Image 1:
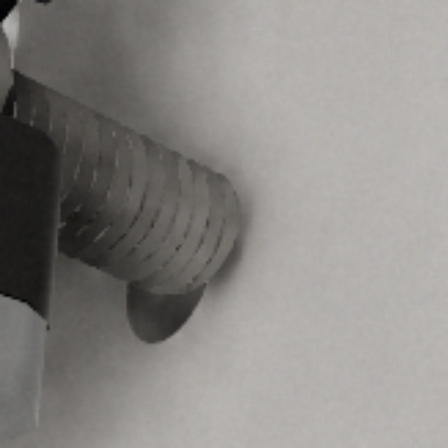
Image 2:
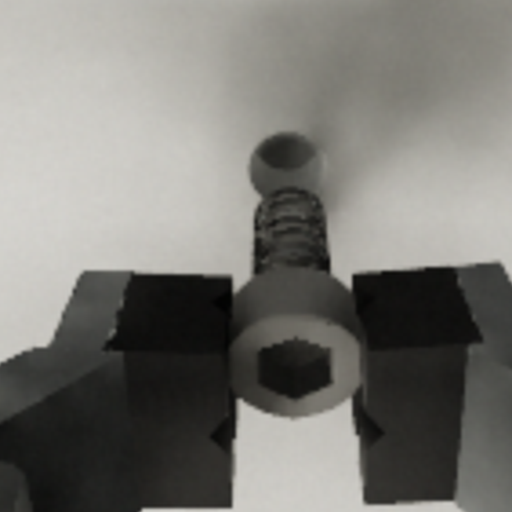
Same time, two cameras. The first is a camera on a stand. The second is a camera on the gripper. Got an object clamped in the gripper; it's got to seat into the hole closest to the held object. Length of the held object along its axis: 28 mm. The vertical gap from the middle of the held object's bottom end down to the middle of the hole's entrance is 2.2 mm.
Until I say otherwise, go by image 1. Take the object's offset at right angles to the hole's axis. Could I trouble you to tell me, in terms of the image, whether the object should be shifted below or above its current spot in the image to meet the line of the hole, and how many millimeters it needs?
Below, 2.5 mm
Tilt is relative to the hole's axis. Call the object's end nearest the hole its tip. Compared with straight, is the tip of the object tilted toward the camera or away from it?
The tip is tilted 9° away from the camera.
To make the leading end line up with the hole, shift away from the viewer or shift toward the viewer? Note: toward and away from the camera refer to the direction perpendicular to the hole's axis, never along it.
away
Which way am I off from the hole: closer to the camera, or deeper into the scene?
Closer to the camera.
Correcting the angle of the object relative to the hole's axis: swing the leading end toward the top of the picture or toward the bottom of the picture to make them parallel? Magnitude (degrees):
up, 5°
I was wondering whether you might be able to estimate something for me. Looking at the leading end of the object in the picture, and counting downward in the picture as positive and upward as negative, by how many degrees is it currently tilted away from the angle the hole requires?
+5°
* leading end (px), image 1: (189, 234)
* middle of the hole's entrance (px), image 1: (168, 271)
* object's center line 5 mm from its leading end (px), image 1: (130, 206)
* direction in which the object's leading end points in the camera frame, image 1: [0.55, 0.41, 0.72]
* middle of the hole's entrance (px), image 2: (287, 169)
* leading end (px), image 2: (289, 215)
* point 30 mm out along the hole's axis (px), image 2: (291, 273)
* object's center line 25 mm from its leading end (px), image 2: (294, 347)
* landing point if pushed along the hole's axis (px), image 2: (289, 209)
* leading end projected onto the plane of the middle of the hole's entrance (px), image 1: (217, 244)
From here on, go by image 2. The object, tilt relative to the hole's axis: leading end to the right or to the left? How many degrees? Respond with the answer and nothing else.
0°
